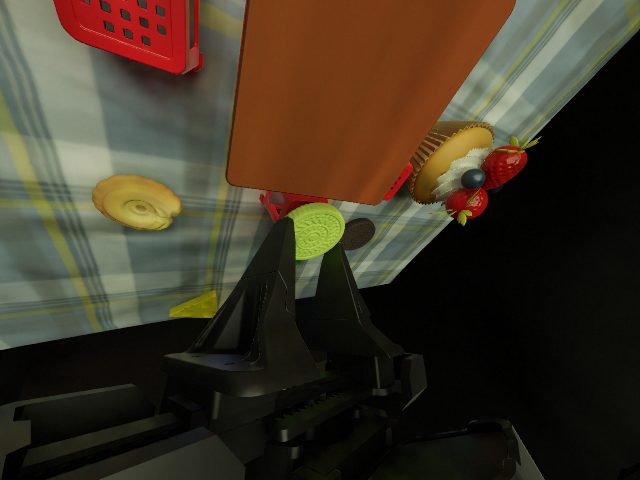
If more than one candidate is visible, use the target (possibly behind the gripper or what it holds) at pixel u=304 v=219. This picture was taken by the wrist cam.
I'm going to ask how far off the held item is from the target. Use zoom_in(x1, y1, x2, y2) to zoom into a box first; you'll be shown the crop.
zoom_in(250, 160, 360, 270)
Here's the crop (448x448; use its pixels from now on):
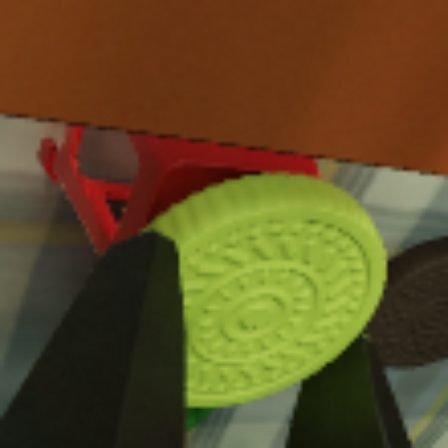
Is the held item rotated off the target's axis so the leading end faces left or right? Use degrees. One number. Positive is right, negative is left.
-1
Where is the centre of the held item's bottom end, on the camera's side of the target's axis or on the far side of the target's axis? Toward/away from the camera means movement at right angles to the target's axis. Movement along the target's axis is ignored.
Far side
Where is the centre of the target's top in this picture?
(222, 240)
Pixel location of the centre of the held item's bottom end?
(240, 283)
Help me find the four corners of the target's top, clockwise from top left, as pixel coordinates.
(166, 156), (333, 178), (266, 306), (113, 300)
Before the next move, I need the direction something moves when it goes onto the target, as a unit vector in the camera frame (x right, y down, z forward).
[-0.34, -0.72, 0.60]
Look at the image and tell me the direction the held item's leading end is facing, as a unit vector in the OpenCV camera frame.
[-0.35, -0.73, 0.59]
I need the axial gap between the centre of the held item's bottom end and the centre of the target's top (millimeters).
8.4 mm
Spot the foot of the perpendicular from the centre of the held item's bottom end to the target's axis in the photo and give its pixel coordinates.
(238, 276)
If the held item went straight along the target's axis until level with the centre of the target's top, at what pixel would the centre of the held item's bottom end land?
(224, 247)
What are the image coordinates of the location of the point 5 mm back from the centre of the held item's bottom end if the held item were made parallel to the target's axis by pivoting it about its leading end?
(250, 306)
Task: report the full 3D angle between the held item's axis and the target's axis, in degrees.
1°
